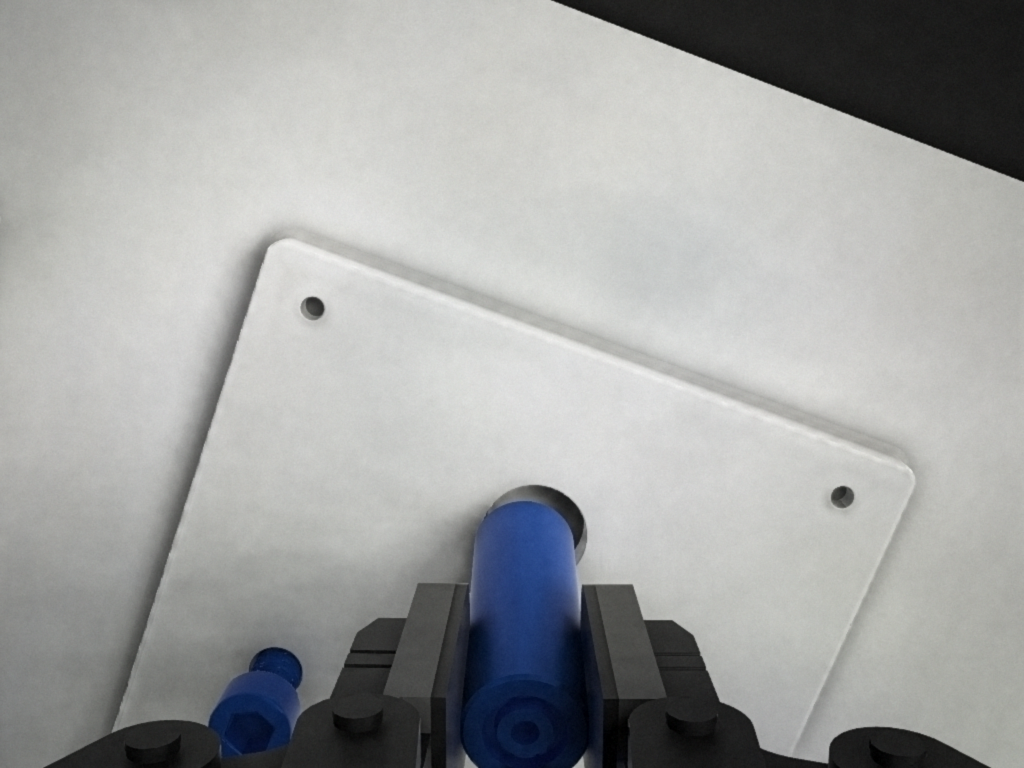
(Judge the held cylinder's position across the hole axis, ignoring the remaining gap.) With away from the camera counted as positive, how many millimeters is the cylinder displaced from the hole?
0.9 mm
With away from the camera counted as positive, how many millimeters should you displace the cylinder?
-0.9 mm
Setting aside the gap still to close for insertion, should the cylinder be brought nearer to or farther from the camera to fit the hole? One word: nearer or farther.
nearer
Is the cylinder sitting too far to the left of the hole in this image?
Yes
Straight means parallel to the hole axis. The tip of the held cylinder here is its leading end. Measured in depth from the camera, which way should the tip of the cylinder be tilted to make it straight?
Away from the camera
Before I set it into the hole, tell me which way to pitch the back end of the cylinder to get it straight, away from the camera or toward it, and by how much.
Toward the camera by 8°
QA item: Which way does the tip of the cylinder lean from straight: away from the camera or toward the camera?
The tip leans 8° toward the camera.
